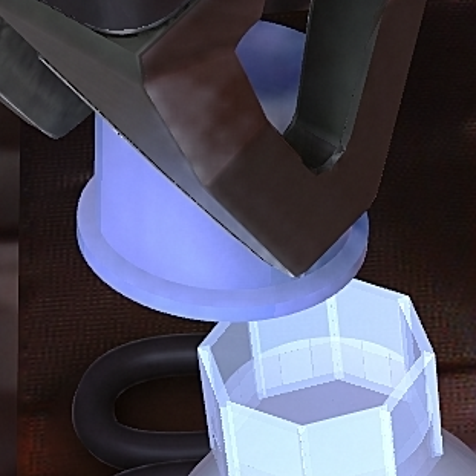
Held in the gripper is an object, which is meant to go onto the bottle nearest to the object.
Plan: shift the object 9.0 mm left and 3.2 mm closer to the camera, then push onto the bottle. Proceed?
No. That move goes the wrong way. Tilt the object's top 8.7° left and 3.9° closer to the camera, pivoting on its lower end. Move the object 9.0 mm right and 3.2 mm closer to the camera. Then slide it straight on.
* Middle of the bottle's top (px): (315, 351)
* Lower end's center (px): (222, 232)
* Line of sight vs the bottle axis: 47.3°
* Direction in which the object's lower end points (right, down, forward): [-0.07, 0.81, 0.59]
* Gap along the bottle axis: 16.9 mm
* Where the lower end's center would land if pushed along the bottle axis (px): (236, 341)
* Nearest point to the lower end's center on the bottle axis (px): (303, 241)
